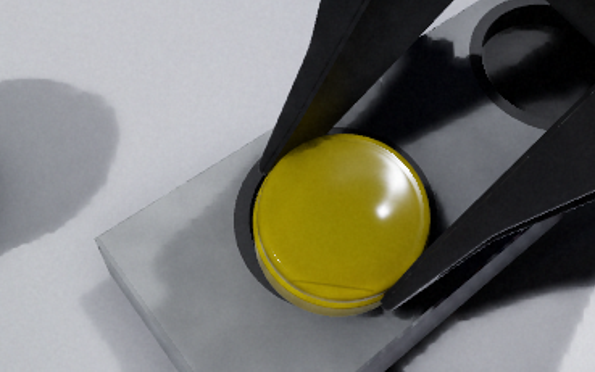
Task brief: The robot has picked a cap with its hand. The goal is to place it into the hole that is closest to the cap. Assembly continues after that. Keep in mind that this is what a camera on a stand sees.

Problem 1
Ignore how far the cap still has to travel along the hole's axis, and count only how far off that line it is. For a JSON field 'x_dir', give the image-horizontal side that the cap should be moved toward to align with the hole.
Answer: left
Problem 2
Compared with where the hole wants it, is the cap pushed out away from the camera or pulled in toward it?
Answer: Pulled in
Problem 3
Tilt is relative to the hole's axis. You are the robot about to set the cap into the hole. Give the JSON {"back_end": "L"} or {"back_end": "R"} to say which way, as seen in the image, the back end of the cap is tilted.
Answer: {"back_end": "R"}
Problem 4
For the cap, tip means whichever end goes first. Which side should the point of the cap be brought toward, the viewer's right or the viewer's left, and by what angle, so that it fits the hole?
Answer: The viewer's right, 4°
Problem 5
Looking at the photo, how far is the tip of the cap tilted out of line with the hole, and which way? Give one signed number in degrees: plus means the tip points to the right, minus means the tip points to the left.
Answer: -4°
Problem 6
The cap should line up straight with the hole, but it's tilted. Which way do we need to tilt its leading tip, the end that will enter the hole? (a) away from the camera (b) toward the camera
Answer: b
